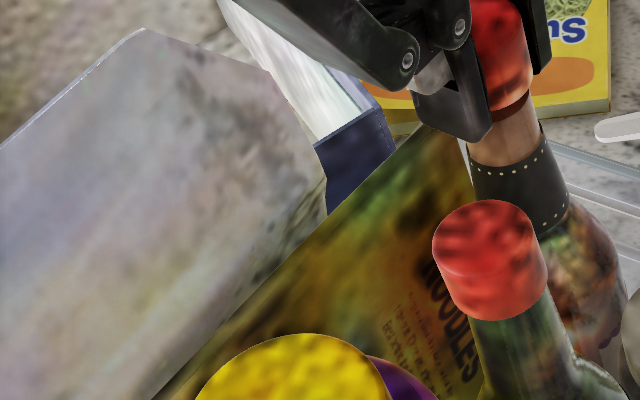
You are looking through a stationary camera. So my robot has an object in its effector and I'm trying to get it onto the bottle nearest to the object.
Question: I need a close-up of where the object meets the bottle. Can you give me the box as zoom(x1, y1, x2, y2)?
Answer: zoom(410, 0, 580, 170)
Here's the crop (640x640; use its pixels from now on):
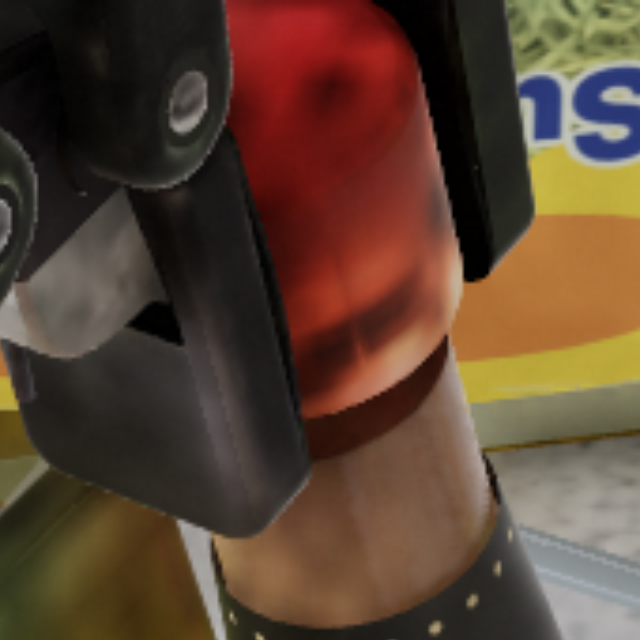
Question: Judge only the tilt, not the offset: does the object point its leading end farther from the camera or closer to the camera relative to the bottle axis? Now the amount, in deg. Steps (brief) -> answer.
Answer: Leading end at (286, 298)
20 mm back along its center line: (243, 94)
If it were straight, that would be at (225, 92)
The difference has a component of 7.2 px closer to the camera
At about 8.93 px/mm, that's 7.2 / 8.93 = 0.8 mm
Its rear end leans asin(0.8 / 20) = 2° that way, so its leading end points farther from the camera
Final answer: farther, 2 degrees
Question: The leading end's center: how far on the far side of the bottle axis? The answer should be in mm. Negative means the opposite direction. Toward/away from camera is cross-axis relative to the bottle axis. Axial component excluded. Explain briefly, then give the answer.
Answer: Leading end at (286, 298), bottle at (306, 362)
Gap along the axis ≈ 6.4 mm
Pushed straight on, it lands at (305, 360)
Its miss has a component of 2.6 px farther from the camera
Scale that way ≈ 9.02 px/mm
Offset = 2.6 / 9.02 = 0.3 mm
Final answer: 0.3
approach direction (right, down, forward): [0.31, 0.65, 0.69]
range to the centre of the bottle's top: 33.0 cm
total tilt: 4 degrees
